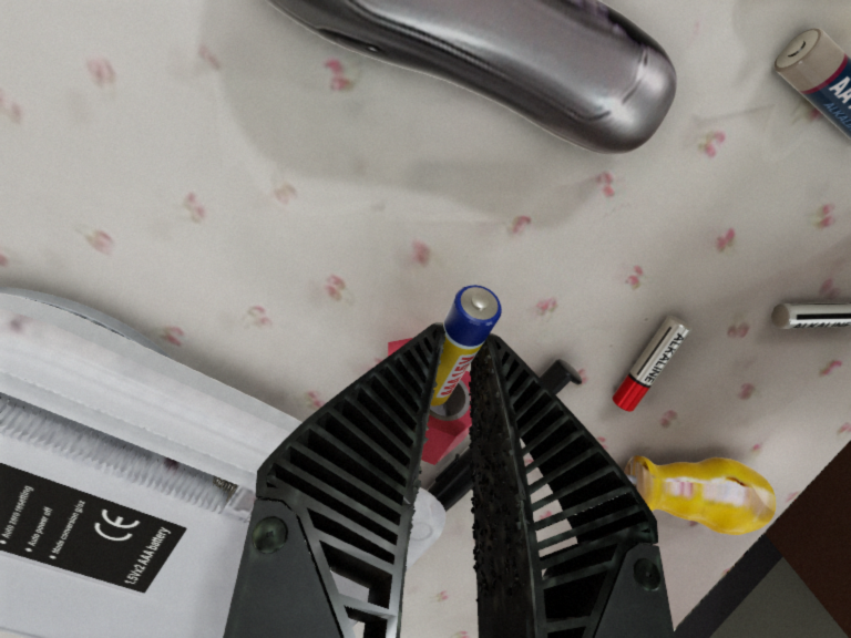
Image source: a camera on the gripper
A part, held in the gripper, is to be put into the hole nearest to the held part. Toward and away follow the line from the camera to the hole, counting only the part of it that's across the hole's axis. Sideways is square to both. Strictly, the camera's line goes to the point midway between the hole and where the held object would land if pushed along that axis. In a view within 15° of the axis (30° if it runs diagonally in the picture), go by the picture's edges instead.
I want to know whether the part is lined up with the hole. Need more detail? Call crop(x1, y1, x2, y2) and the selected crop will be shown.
crop(320, 290, 490, 460)
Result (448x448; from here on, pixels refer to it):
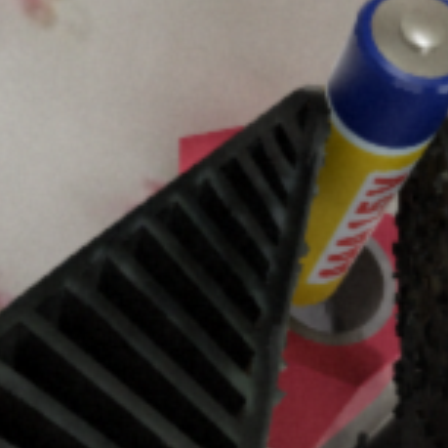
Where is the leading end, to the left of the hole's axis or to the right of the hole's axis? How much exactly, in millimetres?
4 mm left
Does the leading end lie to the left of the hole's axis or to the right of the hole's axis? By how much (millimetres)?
4 mm left
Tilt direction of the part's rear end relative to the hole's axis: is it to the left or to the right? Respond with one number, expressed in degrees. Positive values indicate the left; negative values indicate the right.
0
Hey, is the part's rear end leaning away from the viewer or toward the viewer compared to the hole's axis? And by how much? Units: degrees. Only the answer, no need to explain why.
4° toward
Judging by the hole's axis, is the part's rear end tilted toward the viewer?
Yes
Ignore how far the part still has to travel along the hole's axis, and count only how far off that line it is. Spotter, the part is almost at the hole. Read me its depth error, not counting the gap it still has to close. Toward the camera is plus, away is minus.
+2 mm
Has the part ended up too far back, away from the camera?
No
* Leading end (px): (294, 263)
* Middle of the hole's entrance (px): (328, 277)
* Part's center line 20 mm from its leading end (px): (343, 175)
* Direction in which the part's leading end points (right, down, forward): [-0.22, 0.53, 0.82]
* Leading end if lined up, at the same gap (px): (334, 267)
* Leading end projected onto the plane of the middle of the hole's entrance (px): (288, 274)
